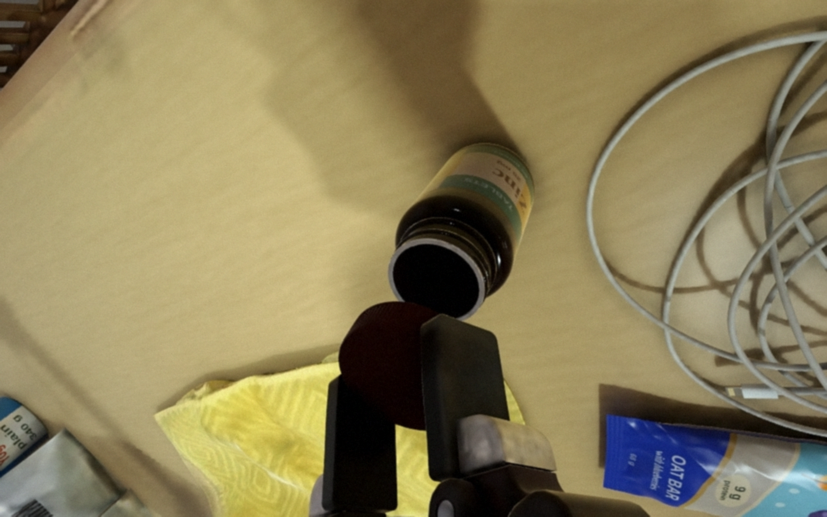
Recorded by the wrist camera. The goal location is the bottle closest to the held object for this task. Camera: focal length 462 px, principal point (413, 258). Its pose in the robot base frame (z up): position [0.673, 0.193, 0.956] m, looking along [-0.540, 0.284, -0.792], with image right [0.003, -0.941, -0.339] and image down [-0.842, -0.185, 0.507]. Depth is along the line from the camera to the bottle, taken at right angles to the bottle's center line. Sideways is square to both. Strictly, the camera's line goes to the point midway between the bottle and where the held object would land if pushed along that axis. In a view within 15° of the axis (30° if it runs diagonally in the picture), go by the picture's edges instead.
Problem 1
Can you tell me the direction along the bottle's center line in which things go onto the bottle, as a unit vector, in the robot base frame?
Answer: [0.00, 0.00, -1.00]
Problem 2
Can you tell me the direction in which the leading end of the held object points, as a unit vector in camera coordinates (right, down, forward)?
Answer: [0.35, -0.52, 0.78]
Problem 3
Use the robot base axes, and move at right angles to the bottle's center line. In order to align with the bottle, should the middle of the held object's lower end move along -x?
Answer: no
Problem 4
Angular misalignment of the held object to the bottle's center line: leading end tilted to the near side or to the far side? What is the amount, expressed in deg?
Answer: 1° to the near side
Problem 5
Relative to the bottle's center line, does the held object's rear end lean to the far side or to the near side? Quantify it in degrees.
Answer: 1° to the far side
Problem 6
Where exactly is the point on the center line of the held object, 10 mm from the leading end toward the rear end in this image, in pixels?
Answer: (401, 380)
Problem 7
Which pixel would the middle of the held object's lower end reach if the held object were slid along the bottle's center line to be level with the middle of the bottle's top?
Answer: (442, 299)
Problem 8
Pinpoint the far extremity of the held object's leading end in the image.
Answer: (393, 393)
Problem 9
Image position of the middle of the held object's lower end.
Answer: (414, 356)
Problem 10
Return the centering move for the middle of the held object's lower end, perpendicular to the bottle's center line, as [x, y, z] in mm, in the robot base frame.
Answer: [5.8, 3.3, 0.0]
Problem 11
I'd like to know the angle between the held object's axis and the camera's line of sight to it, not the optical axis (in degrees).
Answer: 49
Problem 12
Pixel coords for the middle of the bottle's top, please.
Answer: (434, 284)
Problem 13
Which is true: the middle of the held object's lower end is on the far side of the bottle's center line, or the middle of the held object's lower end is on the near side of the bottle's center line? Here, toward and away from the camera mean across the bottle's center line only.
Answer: far side
